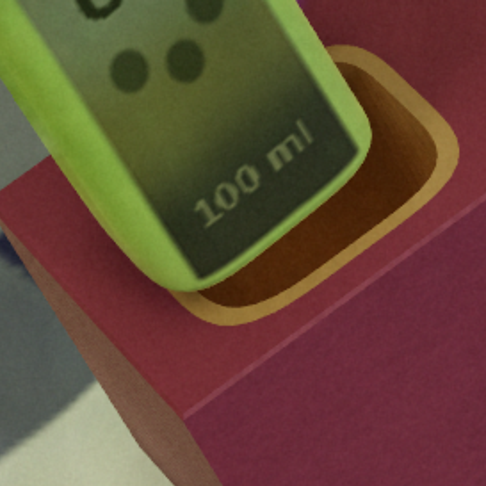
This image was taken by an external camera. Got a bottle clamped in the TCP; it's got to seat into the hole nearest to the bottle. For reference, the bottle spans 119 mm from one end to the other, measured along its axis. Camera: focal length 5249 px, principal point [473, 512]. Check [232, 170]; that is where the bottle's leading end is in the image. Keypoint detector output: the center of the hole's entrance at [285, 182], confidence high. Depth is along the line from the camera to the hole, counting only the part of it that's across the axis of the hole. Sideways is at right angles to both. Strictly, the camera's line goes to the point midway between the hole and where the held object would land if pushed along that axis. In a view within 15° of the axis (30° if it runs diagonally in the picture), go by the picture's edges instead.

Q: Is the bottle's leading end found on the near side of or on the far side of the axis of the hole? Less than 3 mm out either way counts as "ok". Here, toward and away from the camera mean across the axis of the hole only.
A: far side
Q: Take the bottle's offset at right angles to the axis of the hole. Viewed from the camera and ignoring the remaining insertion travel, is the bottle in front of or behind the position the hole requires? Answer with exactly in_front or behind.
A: behind
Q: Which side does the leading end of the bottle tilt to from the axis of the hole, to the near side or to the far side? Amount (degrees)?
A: 2.3 degrees to the far side
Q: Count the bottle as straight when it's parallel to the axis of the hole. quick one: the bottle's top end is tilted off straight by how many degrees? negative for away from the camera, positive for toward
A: +2.3°
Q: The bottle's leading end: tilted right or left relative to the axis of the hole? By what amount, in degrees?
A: 3.2 degrees right
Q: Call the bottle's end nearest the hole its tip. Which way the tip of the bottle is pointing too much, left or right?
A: It points too much to the right.
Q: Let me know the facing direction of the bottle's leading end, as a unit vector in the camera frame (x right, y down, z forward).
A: [0.39, 0.58, 0.71]
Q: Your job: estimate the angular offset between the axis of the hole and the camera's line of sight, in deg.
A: 50.8
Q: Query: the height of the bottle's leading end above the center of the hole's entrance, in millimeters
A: 3.1
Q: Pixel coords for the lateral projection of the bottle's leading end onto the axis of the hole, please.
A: [277, 168]
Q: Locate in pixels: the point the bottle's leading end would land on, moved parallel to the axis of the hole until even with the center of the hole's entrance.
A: [240, 184]
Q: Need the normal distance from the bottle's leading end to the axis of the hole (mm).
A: 7.6
